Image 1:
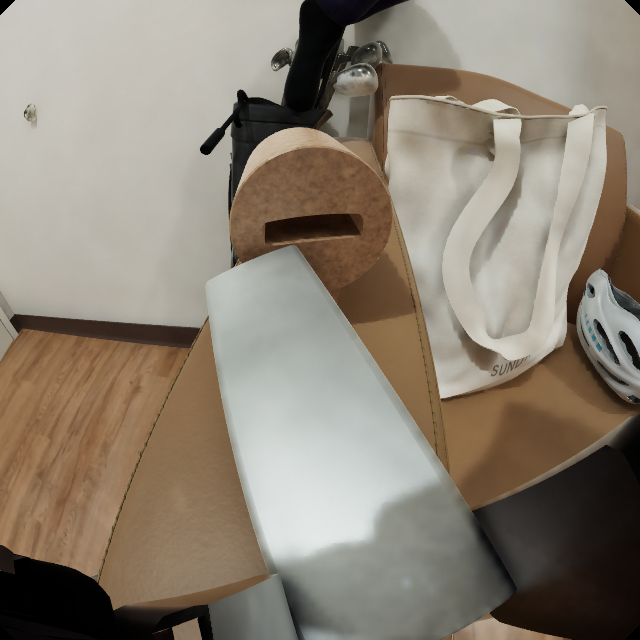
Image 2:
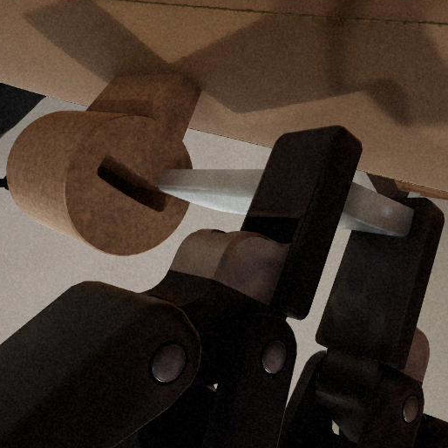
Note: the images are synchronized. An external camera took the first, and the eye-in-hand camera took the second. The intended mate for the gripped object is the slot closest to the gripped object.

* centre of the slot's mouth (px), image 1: (313, 228)
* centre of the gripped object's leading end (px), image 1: (252, 270)
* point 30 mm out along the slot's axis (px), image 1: (331, 288)
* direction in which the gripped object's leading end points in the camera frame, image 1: [-0.35, -0.61, 0.71]
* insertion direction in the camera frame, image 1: [-0.14, -0.66, 0.74]
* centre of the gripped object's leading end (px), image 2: (194, 192)
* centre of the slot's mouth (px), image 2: (135, 186)
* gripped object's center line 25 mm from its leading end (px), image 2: (227, 195)
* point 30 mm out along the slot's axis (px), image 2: (186, 198)
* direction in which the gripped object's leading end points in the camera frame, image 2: [-0.57, 0.00, 0.82]
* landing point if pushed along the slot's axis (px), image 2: (185, 190)
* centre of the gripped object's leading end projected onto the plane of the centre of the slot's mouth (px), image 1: (253, 260)

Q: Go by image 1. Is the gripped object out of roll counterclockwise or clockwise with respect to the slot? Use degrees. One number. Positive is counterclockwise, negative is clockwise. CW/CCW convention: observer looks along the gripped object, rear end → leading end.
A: 10

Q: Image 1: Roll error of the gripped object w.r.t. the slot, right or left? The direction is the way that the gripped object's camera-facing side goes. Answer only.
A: left

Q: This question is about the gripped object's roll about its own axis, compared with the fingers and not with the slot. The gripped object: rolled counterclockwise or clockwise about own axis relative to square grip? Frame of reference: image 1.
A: counterclockwise

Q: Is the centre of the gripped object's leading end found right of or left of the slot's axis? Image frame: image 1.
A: left

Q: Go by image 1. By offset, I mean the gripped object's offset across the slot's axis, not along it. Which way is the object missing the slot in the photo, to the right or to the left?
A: It's missing it to the left.

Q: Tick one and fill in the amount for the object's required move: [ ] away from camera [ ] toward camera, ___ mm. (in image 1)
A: Toward camera, 8.7 mm

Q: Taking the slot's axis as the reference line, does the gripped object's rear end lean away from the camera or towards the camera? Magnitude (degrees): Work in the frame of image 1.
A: 1° towards

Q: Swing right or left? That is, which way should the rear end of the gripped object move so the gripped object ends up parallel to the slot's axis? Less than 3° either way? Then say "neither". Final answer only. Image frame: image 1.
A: left

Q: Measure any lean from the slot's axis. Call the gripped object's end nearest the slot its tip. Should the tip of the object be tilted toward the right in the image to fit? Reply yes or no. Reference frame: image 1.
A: yes

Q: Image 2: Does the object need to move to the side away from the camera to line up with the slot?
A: No

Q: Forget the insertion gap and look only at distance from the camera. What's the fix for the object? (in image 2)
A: Move it toward the camera.
